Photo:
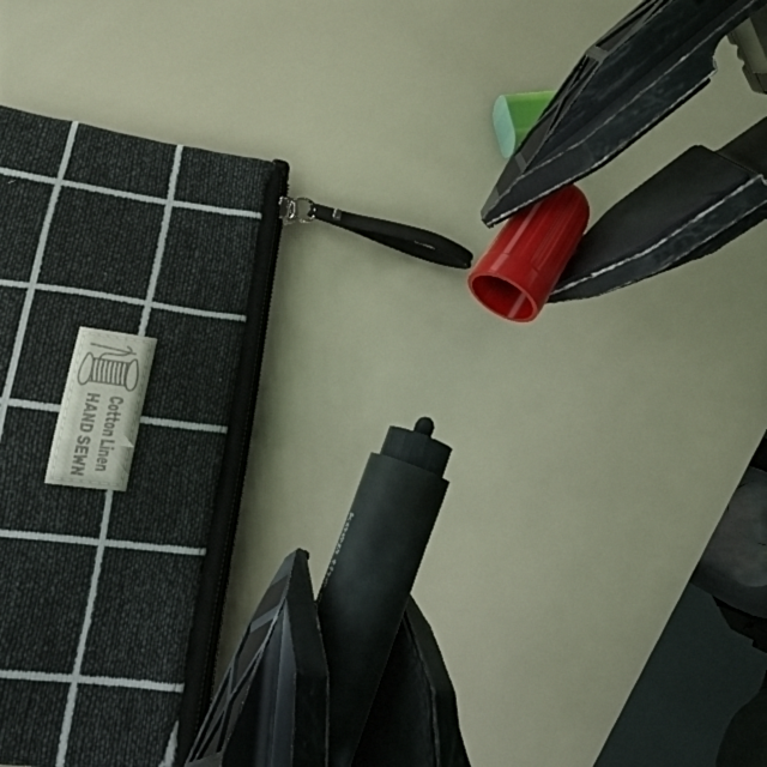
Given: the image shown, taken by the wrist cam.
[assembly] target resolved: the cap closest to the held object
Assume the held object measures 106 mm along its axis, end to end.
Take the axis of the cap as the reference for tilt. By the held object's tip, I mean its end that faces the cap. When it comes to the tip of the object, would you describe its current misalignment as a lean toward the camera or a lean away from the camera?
Toward
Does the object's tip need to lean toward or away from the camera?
It needs to lean away from the camera.
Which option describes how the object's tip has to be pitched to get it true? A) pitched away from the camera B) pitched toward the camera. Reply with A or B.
A
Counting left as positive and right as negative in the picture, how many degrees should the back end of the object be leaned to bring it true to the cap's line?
12°
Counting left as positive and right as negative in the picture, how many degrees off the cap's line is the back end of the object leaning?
-12°
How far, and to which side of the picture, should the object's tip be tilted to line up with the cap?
12° to the right
